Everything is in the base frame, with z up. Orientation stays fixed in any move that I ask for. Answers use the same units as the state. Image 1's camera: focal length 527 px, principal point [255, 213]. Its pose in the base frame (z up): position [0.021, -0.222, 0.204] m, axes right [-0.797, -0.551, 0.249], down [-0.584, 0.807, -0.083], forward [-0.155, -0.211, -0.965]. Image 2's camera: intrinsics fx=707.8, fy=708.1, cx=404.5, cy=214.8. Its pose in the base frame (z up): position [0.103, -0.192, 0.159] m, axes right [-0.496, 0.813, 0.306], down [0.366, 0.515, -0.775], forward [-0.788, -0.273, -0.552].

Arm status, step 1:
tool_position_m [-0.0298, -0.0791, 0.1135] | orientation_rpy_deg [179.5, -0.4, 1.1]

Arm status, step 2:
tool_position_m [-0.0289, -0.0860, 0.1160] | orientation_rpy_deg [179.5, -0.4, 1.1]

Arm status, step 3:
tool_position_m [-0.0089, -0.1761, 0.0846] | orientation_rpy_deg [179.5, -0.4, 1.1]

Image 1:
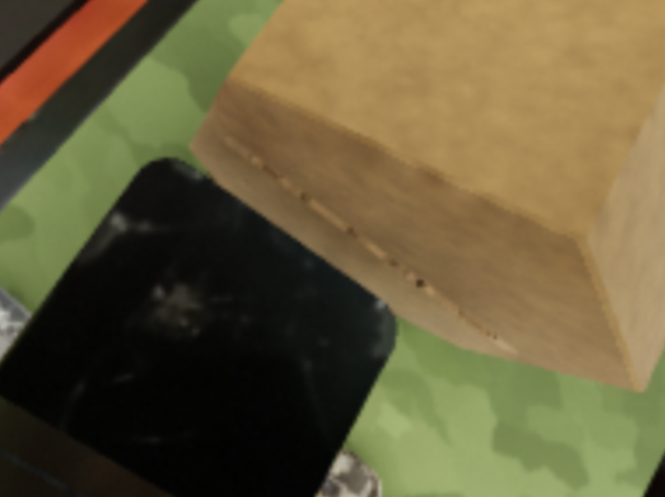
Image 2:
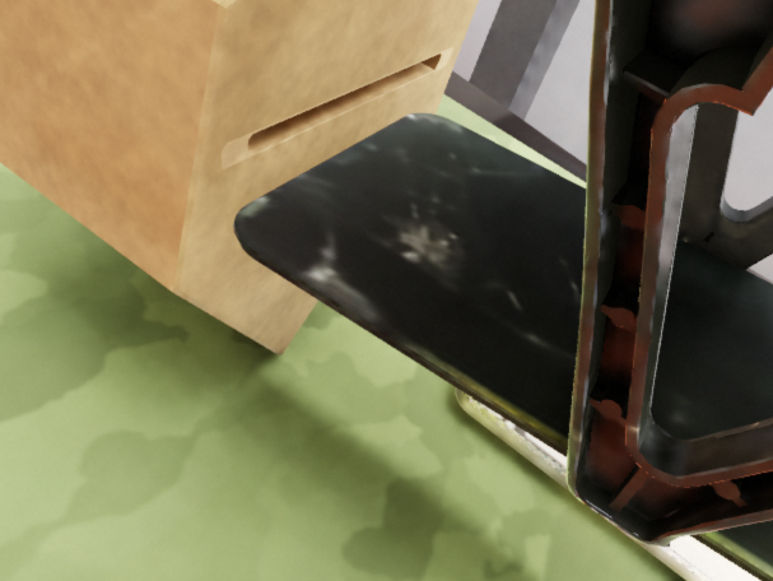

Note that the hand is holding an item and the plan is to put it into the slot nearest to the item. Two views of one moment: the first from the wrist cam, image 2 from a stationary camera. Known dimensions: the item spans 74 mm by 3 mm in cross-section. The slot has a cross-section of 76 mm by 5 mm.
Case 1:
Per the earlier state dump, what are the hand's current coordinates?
[-0.0089, -0.1761, 0.0846]
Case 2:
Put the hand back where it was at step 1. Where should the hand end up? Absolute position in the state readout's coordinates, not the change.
[-0.0298, -0.0791, 0.1135]
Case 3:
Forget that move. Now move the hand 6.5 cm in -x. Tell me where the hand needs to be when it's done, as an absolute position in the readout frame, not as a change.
[-0.0739, -0.1761, 0.0846]
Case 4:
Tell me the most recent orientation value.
[179.5, -0.4, 1.1]
